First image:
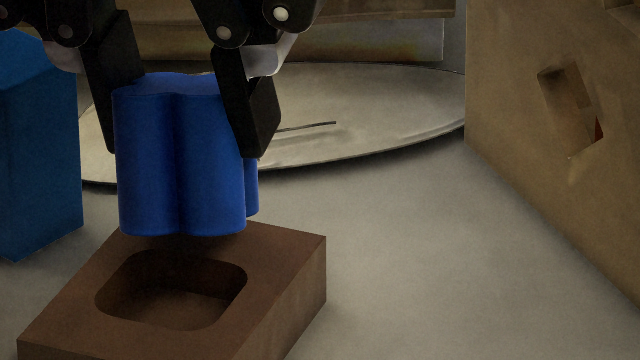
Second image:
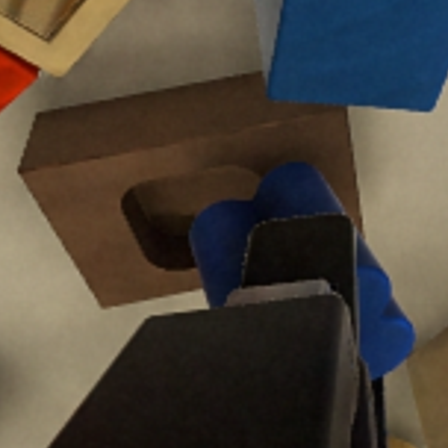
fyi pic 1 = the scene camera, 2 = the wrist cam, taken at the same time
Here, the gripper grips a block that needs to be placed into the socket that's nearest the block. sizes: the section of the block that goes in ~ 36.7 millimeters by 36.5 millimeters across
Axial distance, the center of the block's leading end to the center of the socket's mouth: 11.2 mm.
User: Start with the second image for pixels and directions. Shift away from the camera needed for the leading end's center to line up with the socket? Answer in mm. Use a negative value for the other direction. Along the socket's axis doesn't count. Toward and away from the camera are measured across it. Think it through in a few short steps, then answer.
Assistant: The second image: leading end at [272, 234], socket at [202, 221]
The first image: leading end at [190, 221], socket at [171, 288]
Let g be the gap along the axis, d the offset away from the second image's camera, and s the offset to the right in the second image
s ≈ 18.0 mm
In the second image it looks 3.7 mm out along the axis: 0.74 g + 0.67 d - 0.05 s = 3.7
In the first image it looks 19.0 mm out along the axis: 0.84 g - 0.32 d + 0.43 s = 19.0
Solving: g = 11.3 mm, d = -5.6 mm
=> 5.6
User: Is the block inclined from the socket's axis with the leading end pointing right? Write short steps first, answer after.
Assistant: Leading end at [272, 234]
10 mm back along its center line: [284, 258]
If it were straight, that would be at [275, 266]
The difference has a component of 9.2 px right
At about 4.11 px/mm, that's 9.2 / 4.11 = 2.2 mm
Its back end leans asin(2.2 / 10) = 13° that way, so its leading end points left
=> No
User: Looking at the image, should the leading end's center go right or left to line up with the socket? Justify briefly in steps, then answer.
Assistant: Leading end at [272, 234], socket at [202, 221]
Gap along the axis ≈ 11.2 mm
Pushed straight in, it lands at [268, 202]
Its miss has a component of 67.2 px right
Scale that way ≈ 3.74 px/mm
Offset = 67.2 / 3.74 = 18.0 mm
=> Left
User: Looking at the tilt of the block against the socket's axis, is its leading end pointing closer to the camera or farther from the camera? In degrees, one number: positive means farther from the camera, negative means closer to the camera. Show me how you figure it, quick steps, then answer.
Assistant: Leading end at [272, 234]
10 mm back along its center line: [284, 258]
If it were straight, that would be at [275, 266]
The difference has a component of 5.2 px closer to the camera
At about 2.61 px/mm, that's 5.2 / 2.61 = 2.0 mm
Its back end leans asin(2.0 / 10) = 12° that way, so its leading end points farther from the camera
=> 12
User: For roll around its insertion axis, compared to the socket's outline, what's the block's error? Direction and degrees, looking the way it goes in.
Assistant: Counterclockwise 12°
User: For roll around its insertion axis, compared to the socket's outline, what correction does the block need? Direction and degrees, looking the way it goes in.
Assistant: Clockwise 12°
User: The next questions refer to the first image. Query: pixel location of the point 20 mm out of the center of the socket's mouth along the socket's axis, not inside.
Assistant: [169, 228]
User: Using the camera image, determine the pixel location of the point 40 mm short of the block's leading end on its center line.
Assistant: [181, 83]
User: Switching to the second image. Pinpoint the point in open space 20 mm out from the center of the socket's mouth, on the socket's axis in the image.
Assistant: [201, 282]
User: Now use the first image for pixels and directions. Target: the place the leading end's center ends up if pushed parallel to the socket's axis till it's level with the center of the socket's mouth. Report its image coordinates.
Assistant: [191, 254]
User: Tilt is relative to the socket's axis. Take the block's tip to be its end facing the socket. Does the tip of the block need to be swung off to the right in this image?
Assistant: No.
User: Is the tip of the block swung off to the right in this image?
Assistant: Yes.
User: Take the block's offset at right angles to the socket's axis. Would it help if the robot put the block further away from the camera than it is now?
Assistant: No
